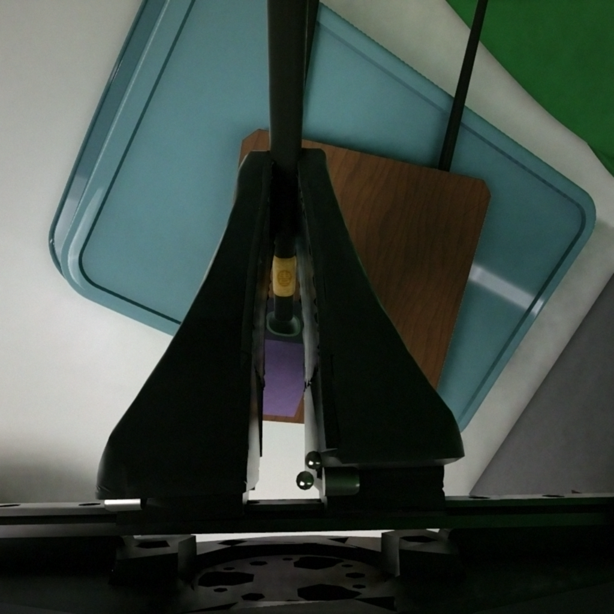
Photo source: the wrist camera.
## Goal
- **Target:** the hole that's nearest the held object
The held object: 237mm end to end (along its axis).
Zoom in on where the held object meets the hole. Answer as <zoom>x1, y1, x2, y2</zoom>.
<zoom>240, 240, 340, 340</zoom>
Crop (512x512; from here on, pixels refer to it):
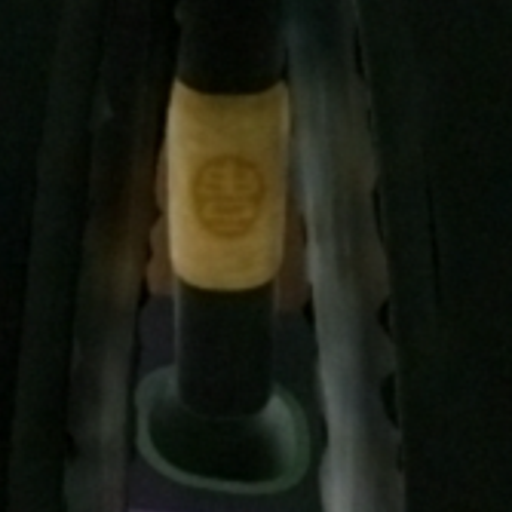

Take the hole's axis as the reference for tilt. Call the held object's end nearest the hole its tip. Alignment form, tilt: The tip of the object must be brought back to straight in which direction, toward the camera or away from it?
The tip must be brought back 19.4° toward the camera.

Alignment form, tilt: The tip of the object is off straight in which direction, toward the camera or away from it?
The tip is off straight by 19.4° away from the camera.

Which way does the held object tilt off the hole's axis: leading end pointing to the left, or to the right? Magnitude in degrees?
right, 7.8 degrees

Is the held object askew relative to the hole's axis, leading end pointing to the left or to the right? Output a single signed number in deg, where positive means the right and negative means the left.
7.8

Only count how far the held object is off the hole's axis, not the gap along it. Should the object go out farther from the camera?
No

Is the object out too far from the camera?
Yes

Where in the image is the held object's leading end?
(225, 383)

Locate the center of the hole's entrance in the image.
(222, 427)

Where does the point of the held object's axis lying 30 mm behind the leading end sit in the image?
(228, 122)

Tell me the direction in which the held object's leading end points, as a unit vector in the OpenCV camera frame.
[-0.05, 0.52, 0.85]

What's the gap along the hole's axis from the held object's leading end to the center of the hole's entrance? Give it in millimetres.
3 mm

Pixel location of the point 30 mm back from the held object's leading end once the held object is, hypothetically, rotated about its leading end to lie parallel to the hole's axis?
(328, 28)

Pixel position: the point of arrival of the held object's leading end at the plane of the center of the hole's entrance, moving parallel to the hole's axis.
(216, 411)
